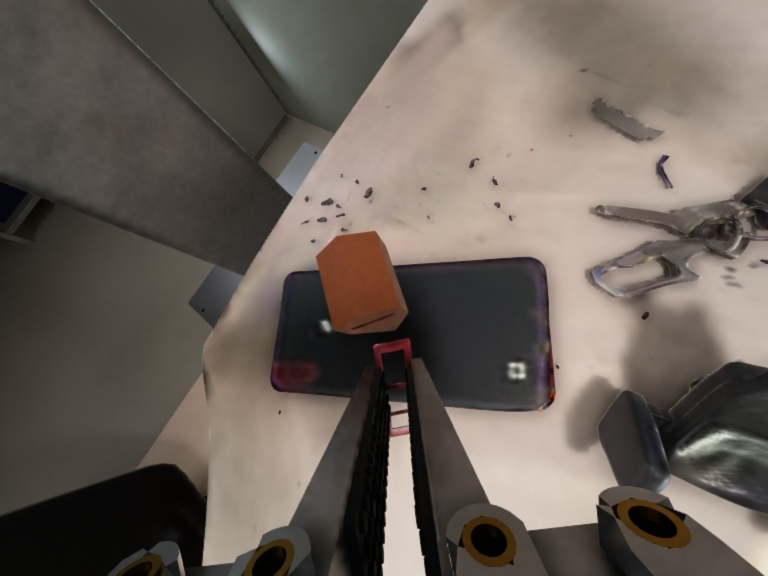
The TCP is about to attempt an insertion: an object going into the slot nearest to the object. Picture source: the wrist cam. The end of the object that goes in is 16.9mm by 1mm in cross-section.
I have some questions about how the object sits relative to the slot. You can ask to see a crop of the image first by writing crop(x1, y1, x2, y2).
crop(310, 300, 540, 530)
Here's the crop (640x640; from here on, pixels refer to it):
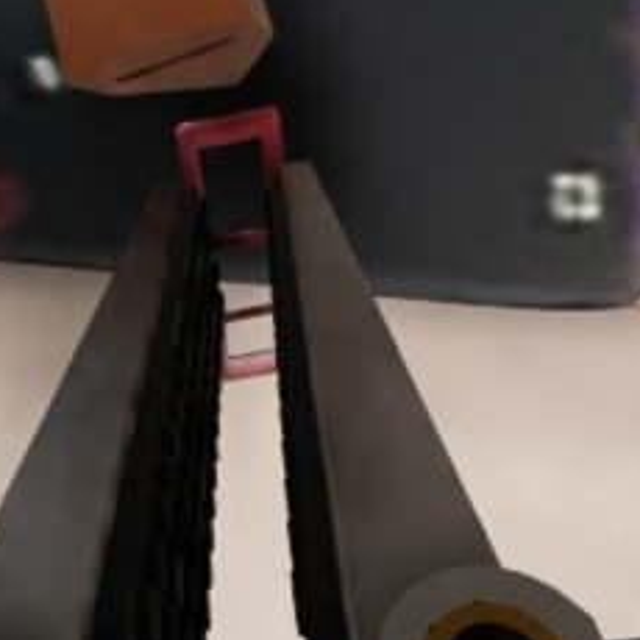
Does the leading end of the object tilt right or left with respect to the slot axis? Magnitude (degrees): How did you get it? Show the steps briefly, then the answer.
Leading end at (225, 114)
30 mm back along its center line: (262, 310)
If it were straight, that would be at (288, 316)
The difference has a component of 22.5 px left
At about 6.77 px/mm, that's 22.5 / 6.77 = 3.3 mm
Its rear end leans asin(3.3 / 30) = 6° that way, so its leading end points right
Final answer: 6° right
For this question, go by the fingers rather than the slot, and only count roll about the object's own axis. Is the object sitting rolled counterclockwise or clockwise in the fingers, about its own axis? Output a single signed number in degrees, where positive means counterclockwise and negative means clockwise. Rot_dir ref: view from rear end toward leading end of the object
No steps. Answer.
3
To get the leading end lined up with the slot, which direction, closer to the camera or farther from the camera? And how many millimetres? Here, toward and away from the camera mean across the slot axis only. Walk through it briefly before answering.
Leading end at (225, 114), slot at (175, 60)
Gap along the axis ≈ 11.2 mm
Pushed straight in, it lands at (204, 47)
Its miss has a component of 4.0 px closer to the camera
Scale that way ≈ 1.36 px/mm
Offset = 4.0 / 1.36 = 2.9 mm
Final answer: 2.9 mm farther
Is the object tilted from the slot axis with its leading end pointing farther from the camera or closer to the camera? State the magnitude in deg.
14° closer
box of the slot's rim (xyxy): [112, 36, 238, 83]
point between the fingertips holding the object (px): (244, 248)
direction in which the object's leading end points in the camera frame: [-0.18, -0.98, 0.09]
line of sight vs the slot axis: 77°
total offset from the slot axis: 5.9 mm
